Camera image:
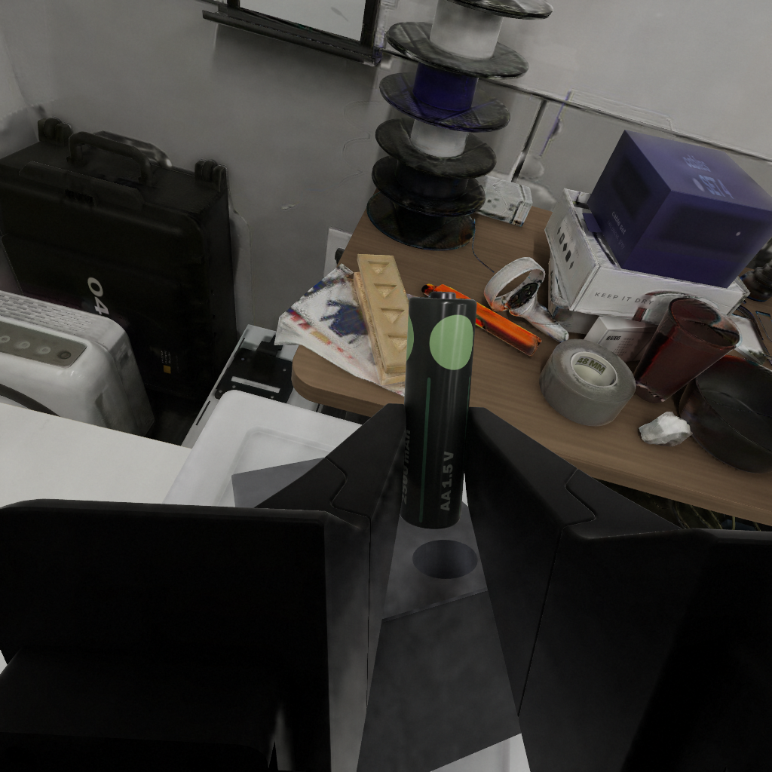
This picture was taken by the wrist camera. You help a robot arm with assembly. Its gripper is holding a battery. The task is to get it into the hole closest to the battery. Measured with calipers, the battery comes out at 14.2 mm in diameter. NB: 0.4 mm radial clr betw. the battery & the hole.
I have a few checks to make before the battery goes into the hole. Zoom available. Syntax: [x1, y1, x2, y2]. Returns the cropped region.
[190, 240, 590, 640]
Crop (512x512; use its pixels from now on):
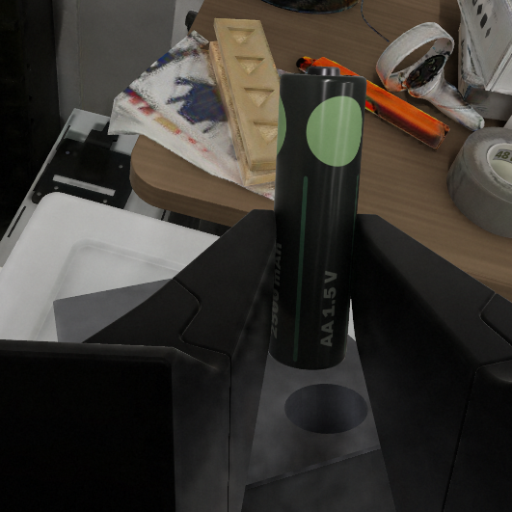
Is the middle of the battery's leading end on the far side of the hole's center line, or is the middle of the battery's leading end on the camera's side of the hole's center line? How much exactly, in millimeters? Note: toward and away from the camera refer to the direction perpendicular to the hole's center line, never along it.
1.8 mm to the far side
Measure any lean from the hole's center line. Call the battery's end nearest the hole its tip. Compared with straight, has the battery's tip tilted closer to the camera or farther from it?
Closer to the camera.
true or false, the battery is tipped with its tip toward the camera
true
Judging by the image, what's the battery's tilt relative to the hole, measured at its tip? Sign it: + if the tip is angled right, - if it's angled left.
-5°
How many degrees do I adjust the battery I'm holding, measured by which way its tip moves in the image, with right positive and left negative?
5°
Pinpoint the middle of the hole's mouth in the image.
(325, 407)
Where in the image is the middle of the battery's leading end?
(306, 353)
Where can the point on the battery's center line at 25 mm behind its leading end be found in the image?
(314, 218)
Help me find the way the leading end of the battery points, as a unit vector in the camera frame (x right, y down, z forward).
[-0.04, 0.98, 0.20]
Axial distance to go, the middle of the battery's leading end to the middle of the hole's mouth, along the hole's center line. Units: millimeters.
9.8 mm
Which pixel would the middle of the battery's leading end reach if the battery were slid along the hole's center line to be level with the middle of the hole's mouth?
(307, 401)
